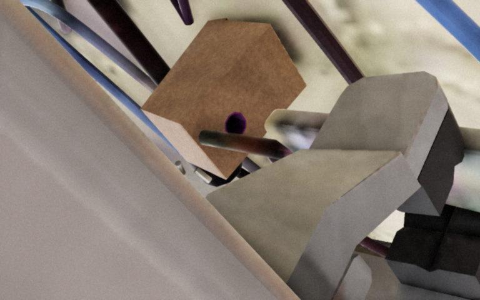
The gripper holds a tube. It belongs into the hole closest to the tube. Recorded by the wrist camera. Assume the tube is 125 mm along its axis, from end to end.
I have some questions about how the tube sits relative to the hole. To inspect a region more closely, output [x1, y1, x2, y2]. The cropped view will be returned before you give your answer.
[150, 60, 300, 210]
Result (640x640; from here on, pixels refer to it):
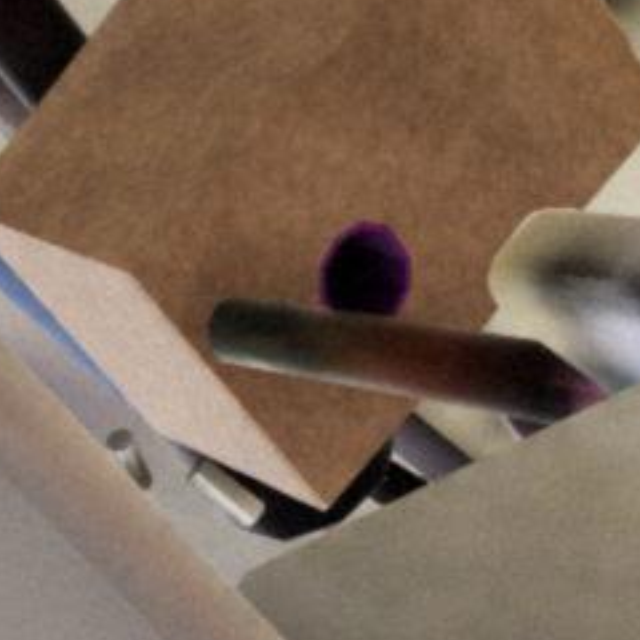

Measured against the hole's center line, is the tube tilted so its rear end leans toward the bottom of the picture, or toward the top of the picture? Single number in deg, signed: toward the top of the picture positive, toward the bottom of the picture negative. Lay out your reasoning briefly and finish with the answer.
Leading end at (234, 328)
30 mm back along its center line: (491, 380)
If it were straight, that would be at (487, 428)
The difference has a component of 46.8 px toward the top of the picture
At about 15.54 px/mm, that's 46.8 / 15.54 = 3.0 mm
Its rear end leans asin(3.0 / 30) = 6° that way, so its leading end points toward the bottom of the picture
Answer: 6

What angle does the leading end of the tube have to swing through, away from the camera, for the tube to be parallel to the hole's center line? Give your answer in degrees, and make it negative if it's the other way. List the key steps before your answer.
If it were straight, the tube would be seen about 36° from end-on
It's seen about 34° from end-on
Its rear end leans 36 - 34 = 2° nearer to the camera, so its leading end points further from the camera
Answer: -2

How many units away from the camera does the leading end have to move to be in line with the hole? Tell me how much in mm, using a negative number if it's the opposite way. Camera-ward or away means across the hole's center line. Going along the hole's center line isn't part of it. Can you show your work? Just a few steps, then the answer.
Leading end at (234, 328), hole at (366, 278)
Gap along the axis ≈ 3.4 mm
Pushed straight in, it lands at (209, 319)
Its miss has a component of 133.2 px nearer to the camera
Scale that way ≈ 10.37 px/mm
Offset = 133.2 / 10.37 = 12.8 mm
Answer: 12.8

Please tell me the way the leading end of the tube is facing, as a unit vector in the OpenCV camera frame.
[-0.60, -0.13, 0.79]

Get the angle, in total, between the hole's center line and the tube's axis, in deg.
6°
